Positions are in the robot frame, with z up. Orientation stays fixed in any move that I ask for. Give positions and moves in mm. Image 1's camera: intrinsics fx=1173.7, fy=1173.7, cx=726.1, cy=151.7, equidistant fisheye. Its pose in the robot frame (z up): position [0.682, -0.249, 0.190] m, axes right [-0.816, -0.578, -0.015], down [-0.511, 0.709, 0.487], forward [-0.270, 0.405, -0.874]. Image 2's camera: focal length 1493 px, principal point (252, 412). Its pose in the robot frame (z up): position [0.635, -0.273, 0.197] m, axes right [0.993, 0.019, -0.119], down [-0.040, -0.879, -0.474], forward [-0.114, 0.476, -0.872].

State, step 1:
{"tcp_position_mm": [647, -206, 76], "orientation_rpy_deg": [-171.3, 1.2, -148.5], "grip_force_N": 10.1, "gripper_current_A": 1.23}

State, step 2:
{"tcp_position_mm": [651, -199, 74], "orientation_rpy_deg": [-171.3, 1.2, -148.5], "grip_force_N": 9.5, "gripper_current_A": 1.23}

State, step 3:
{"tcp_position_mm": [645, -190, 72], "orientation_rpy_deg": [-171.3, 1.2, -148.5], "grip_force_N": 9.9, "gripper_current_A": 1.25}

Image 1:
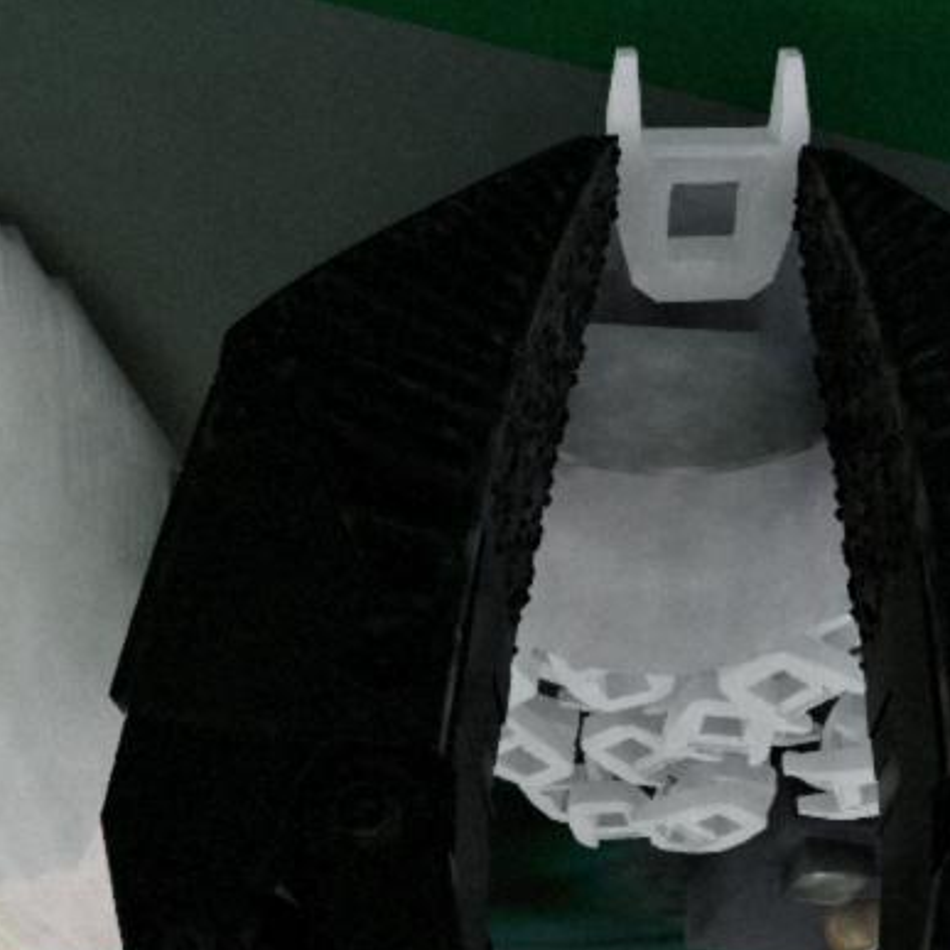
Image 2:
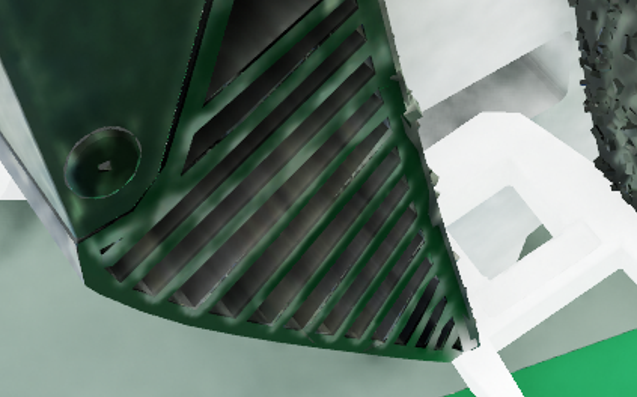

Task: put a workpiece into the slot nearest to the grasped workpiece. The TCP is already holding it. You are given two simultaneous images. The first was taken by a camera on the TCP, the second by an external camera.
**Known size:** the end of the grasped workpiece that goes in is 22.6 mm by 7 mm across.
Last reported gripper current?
1.25 A

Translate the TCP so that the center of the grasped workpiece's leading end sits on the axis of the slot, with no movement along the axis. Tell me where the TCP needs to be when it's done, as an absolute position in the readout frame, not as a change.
[649, -188, 72]
